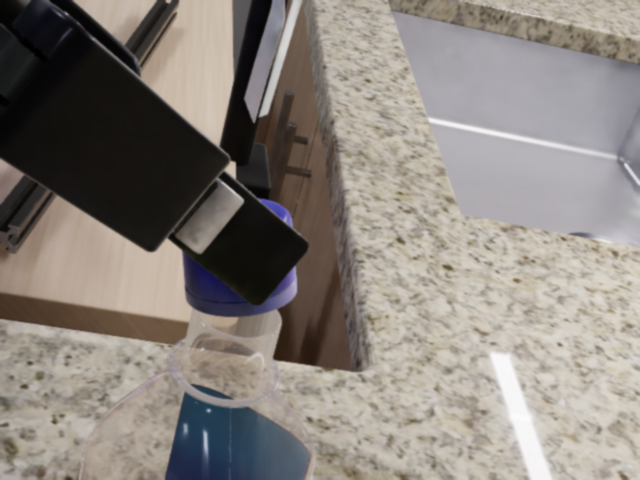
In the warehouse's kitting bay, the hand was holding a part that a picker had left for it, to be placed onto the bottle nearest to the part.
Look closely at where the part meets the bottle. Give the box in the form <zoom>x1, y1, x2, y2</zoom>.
<zoom>140, 200, 340, 400</zoom>
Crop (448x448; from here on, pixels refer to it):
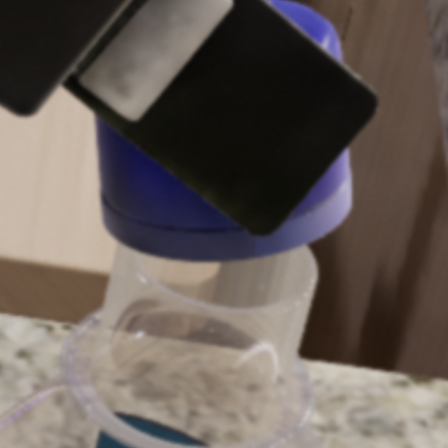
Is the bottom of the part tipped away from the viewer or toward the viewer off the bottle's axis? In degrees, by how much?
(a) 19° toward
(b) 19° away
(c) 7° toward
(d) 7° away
c
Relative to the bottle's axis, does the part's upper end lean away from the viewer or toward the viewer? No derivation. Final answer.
Away
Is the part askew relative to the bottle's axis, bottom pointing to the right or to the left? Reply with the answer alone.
Right
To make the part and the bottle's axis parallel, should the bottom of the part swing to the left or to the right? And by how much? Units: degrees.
16° left
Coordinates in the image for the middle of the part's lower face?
(227, 208)
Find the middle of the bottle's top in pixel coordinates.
(218, 255)
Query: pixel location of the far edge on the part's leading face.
(244, 158)
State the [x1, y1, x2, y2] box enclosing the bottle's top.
[117, 197, 317, 317]
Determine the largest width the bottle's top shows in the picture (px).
202
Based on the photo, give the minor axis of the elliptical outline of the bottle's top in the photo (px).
113
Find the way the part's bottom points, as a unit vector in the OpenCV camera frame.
[0.04, 0.93, 0.37]
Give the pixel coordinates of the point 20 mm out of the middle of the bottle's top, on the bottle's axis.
(251, 120)
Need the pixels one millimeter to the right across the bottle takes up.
8.1
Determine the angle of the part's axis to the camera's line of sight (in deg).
66
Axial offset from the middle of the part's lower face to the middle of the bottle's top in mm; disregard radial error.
7 mm
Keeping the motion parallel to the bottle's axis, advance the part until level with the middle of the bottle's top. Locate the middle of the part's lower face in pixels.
(216, 254)
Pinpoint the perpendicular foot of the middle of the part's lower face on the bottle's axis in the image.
(229, 209)
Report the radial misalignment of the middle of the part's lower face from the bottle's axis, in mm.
0
